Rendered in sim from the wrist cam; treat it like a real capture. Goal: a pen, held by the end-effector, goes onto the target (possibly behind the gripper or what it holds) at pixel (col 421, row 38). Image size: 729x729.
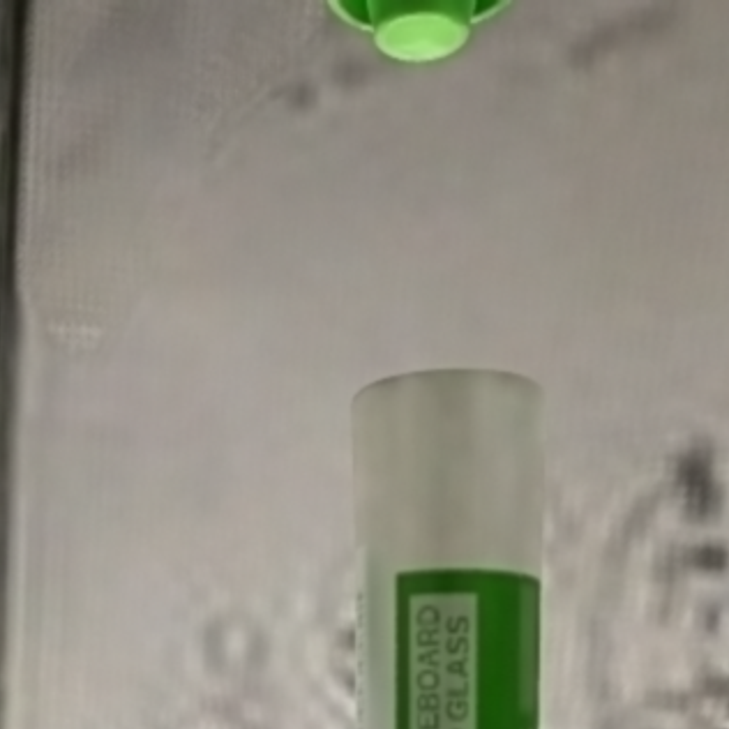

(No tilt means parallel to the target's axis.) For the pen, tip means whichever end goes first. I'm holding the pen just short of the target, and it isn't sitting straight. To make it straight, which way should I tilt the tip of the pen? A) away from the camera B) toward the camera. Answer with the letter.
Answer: A
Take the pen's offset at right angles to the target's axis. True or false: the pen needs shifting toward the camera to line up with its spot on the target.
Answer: True
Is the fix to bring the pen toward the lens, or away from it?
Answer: Toward the lens, 5 mm.
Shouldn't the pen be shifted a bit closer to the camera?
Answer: Yes
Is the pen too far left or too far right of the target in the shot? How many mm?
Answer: Right, 3 mm
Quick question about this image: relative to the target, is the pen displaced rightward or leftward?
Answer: It's displaced rightward.
